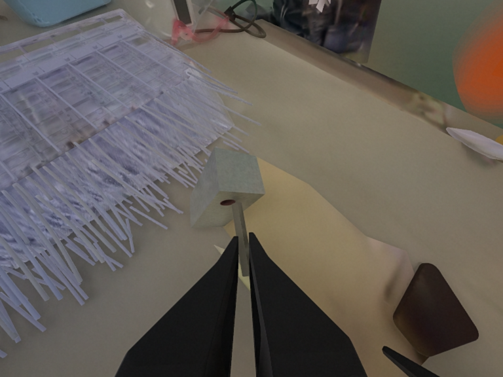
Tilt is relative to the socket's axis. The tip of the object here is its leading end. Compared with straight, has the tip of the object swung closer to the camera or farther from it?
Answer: closer

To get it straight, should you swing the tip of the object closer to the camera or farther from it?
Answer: farther

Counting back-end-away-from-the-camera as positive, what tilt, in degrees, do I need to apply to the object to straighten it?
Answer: -7 degrees

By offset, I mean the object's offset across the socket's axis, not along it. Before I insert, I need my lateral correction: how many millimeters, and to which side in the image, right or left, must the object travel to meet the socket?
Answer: 6.5 mm, left
